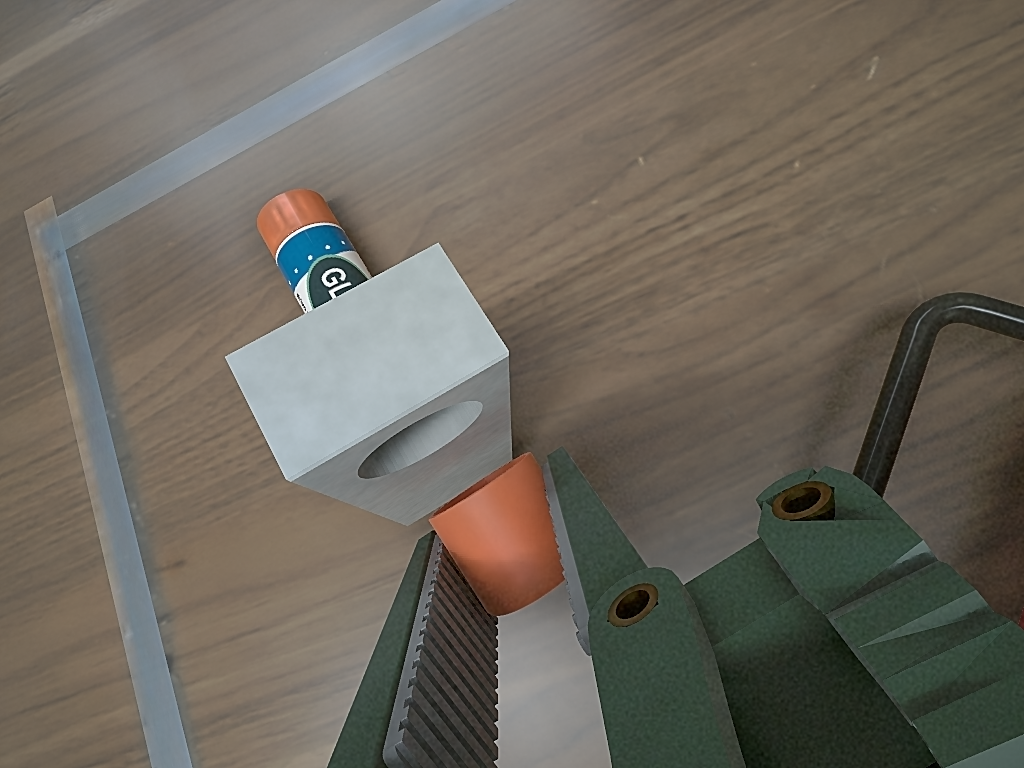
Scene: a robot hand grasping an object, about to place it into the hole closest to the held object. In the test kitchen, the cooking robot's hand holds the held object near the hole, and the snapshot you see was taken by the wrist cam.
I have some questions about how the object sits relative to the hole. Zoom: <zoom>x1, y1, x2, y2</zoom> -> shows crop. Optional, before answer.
<zoom>310, 310, 660, 660</zoom>
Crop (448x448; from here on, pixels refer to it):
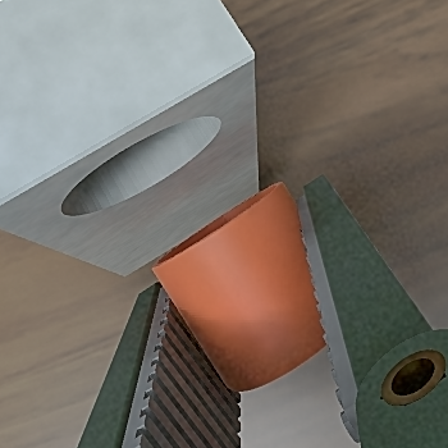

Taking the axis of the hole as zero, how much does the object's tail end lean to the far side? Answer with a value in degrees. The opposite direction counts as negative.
12

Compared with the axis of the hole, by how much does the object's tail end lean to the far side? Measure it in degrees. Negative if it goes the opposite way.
12

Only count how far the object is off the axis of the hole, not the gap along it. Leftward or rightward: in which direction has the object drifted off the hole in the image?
Rightward

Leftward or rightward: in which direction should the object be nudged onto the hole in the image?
Leftward

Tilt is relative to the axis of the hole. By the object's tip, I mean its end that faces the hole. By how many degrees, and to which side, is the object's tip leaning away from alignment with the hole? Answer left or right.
2 degrees, left

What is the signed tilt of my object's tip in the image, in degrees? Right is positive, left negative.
-2°

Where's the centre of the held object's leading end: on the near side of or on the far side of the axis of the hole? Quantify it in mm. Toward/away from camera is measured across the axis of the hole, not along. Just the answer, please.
Far side, 18.1 mm

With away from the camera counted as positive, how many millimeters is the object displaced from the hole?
18.1 mm

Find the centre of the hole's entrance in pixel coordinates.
(143, 167)

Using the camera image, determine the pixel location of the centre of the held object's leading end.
(217, 223)

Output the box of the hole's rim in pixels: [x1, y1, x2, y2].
[61, 116, 220, 215]

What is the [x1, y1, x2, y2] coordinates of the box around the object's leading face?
[150, 181, 282, 267]

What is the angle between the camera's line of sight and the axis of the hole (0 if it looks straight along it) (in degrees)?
76 degrees

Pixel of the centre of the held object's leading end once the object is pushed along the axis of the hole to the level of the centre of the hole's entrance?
(186, 171)

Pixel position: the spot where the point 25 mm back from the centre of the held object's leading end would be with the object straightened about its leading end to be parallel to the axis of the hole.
(292, 350)

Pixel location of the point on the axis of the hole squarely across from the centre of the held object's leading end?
(178, 227)

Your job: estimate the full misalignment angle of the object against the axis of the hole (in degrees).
12 degrees
